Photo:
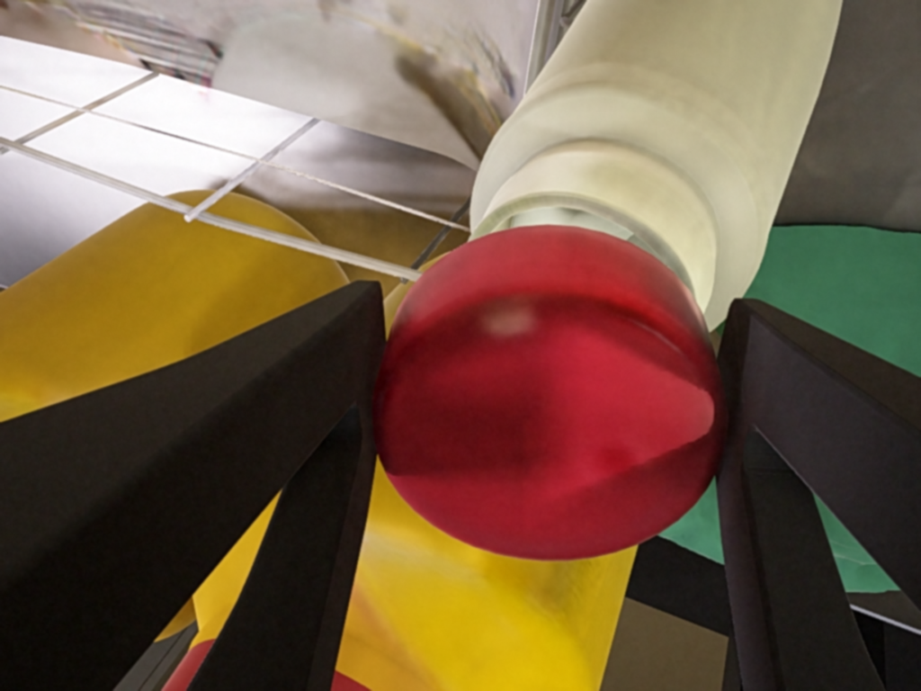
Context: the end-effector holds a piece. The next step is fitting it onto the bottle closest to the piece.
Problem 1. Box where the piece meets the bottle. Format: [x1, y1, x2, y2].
[250, 50, 780, 580]
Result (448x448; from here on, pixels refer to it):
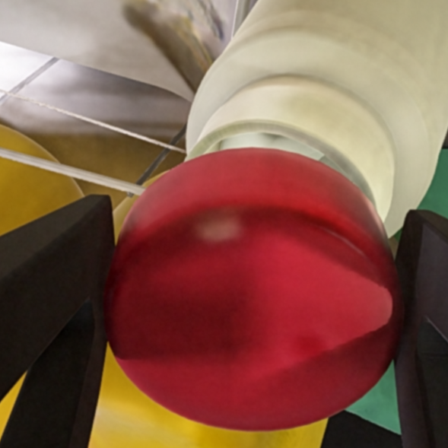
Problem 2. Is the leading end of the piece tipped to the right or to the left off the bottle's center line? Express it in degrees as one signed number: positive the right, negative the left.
-14.5
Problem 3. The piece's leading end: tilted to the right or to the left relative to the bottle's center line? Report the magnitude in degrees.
14.5 deg left
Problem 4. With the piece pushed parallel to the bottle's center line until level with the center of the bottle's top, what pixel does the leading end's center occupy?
(274, 220)
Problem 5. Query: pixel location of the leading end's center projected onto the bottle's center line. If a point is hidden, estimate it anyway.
(244, 267)
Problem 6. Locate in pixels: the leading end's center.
(250, 270)
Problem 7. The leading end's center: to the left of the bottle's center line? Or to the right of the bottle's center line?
Right
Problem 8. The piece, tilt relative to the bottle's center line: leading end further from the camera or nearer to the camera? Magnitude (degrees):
7.8 deg further
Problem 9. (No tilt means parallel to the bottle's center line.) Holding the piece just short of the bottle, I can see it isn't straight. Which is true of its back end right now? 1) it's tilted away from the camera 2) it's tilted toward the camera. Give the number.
2
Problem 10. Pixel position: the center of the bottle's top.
(269, 218)
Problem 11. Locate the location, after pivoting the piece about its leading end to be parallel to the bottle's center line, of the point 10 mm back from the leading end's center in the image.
(227, 314)
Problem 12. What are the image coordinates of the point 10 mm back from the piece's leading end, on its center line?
(249, 315)
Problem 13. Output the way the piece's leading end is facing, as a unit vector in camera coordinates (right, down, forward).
[0.10, -0.55, 0.83]
